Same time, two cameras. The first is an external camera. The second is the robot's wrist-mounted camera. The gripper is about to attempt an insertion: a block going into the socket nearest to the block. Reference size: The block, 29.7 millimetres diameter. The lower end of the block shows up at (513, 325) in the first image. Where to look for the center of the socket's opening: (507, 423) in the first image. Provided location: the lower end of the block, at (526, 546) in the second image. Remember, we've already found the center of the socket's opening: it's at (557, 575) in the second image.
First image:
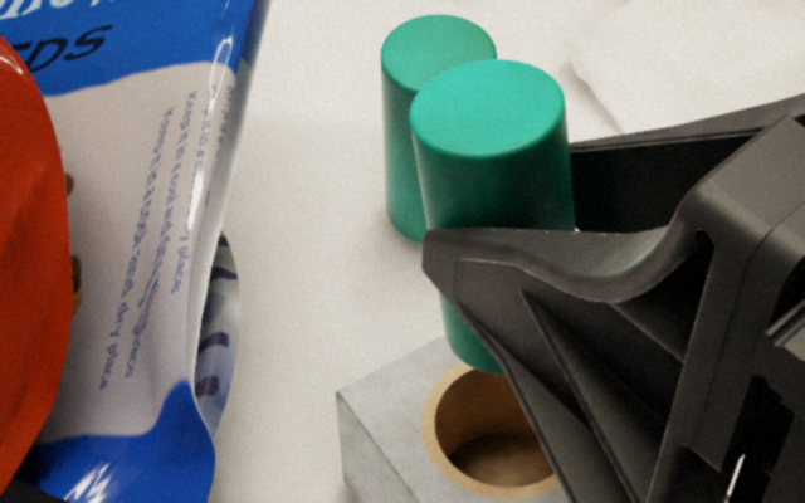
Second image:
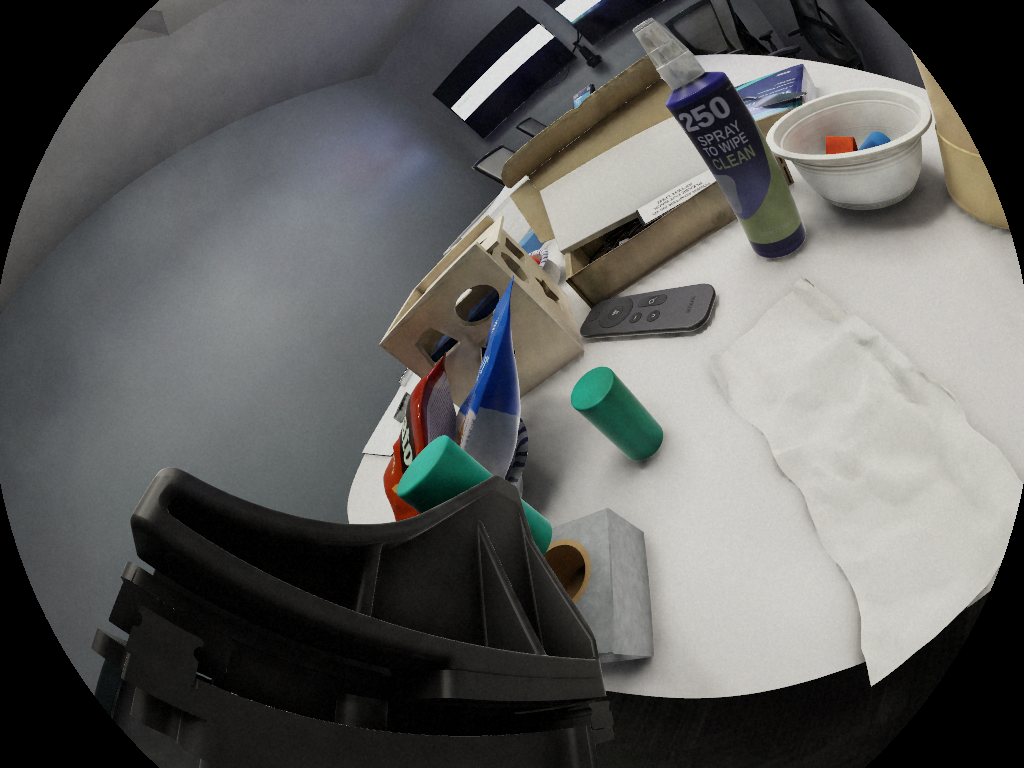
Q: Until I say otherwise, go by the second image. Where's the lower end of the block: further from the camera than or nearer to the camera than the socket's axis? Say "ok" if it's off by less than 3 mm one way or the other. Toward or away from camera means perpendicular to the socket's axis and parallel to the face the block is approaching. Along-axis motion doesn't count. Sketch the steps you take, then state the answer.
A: The second image: leading end at (526, 546), socket at (557, 575)
The first image: leading end at (513, 325), socket at (507, 423)
Let g be the gap along the axis, d the offset away from the second image's camera, and s the offset downward in the second image
s ≈ -7.1 mm
In the second image it looks 17.3 mm out along the axis: 0.67 g + 0.75 d + 0.02 s = 17.3
In the first image it looks -0.2 mm across the axis (right is positive): -0.99 d + 0.14 s = -0.2
Solving: g = 26.9 mm, d = -0.8 mm
So: ok
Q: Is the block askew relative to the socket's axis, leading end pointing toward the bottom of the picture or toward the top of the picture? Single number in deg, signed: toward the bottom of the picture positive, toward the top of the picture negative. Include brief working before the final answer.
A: Leading end at (526, 546)
50 mm back along its center line: (439, 480)
If it were straight, that would be at (434, 498)
The difference has a component of 18.9 px toward the top of the picture
At about 2.62 px/mm, that's 18.9 / 2.62 = 7.2 mm
Its back end leans asin(7.2 / 50) = 8° that way, so its leading end points toward the bottom of the picture
So: +8
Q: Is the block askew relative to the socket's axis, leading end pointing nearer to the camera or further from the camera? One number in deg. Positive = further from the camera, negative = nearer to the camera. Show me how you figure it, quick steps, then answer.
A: If it were straight, the block would be seen about 48° from end-on
It's seen about 55° from end-on
Its back end leans 55 - 48 = 7° further from the camera, so its leading end points nearer to the camera
So: -7
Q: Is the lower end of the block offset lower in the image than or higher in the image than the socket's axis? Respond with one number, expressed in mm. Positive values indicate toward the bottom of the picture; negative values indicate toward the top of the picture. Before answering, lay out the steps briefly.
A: Leading end at (526, 546), socket at (557, 575)
Gap along the axis ≈ 27.2 mm
Pushed straight in, it lands at (564, 563)
Its miss has a component of 14.3 px toward the top of the picture
Scale that way ≈ 2.02 px/mm
Offset = 14.3 / 2.02 = 7.1 mm
So: -7.1
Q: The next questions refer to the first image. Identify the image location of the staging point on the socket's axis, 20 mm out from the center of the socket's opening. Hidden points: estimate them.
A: (511, 372)
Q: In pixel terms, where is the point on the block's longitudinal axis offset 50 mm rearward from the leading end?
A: (490, 145)
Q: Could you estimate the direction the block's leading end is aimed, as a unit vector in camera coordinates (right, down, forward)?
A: [0.14, 0.72, 0.68]
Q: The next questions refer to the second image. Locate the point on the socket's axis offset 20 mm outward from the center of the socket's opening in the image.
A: (529, 564)
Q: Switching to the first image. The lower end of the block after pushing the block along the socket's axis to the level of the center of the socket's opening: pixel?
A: (508, 396)
